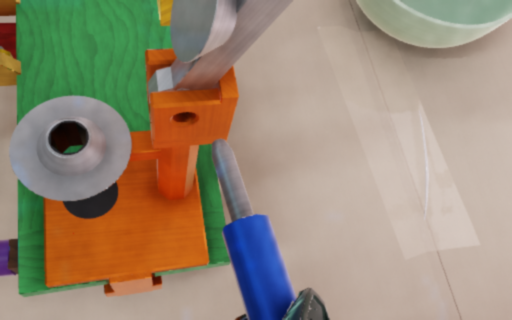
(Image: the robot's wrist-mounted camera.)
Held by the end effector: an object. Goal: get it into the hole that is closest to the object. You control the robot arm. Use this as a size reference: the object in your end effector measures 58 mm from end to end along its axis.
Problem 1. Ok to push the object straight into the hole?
No. Tilt the object's rear end 7° left, pivoting on its leading end. Move the object 8.2 mm left and 1.2 mm toward the camera. Then push it straight in.
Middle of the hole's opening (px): (184, 118)
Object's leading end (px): (218, 141)
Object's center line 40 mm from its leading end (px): (263, 282)
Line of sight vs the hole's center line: 63°
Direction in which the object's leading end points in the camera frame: [-0.31, -0.88, 0.37]

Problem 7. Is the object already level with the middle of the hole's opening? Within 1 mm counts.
No
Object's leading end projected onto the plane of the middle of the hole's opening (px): (214, 116)
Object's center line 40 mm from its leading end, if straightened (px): (243, 288)
